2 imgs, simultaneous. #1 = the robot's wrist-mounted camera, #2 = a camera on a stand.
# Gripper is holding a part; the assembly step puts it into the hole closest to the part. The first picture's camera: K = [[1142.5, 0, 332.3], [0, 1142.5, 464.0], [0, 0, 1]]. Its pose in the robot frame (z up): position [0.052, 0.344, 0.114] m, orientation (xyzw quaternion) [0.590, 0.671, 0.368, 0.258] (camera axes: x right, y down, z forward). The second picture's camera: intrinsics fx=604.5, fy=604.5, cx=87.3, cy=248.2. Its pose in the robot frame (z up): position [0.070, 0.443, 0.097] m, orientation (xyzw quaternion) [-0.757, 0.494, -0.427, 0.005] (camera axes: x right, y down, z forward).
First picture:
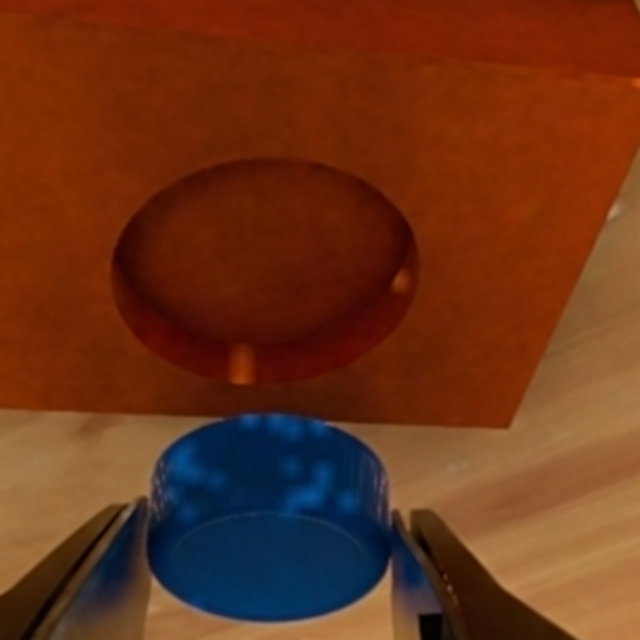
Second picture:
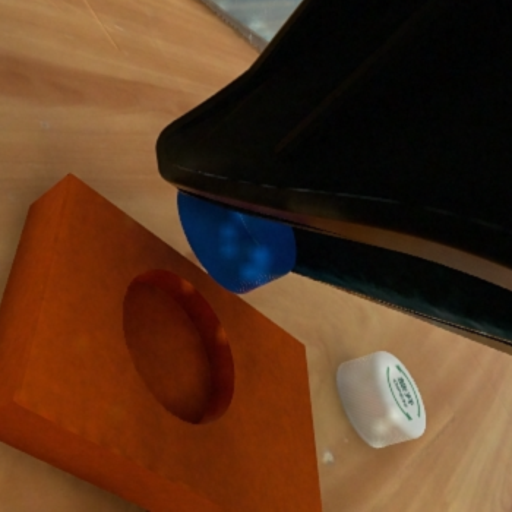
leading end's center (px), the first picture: (270, 488)
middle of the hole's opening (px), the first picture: (267, 283)
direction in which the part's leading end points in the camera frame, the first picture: [-0.02, -0.80, 0.60]
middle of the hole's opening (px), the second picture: (182, 342)
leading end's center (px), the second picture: (217, 233)
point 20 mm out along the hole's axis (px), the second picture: (255, 310)
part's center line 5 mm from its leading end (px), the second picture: (235, 224)
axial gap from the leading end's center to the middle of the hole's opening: 12.5 mm
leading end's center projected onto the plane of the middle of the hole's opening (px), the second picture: (178, 256)
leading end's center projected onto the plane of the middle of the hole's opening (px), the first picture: (265, 413)
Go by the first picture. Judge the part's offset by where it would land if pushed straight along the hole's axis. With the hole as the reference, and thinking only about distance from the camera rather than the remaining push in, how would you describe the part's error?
Further from the camera than the target
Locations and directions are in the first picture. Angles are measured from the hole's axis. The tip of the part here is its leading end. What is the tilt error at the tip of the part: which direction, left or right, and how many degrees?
Right, 4°
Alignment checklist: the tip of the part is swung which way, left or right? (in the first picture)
right
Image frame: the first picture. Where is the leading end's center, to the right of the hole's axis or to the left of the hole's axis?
left
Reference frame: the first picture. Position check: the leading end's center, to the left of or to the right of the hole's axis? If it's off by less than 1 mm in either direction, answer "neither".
left
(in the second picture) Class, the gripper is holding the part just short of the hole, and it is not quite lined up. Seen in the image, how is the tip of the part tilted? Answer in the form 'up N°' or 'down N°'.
up 2°
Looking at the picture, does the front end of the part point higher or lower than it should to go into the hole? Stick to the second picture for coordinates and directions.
higher
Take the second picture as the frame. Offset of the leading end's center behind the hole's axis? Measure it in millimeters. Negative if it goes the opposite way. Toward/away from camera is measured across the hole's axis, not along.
15.6
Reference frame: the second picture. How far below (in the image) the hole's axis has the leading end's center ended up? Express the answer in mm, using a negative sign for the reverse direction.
-18.2
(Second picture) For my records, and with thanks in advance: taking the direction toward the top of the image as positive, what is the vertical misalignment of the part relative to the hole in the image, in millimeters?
+18.2 mm
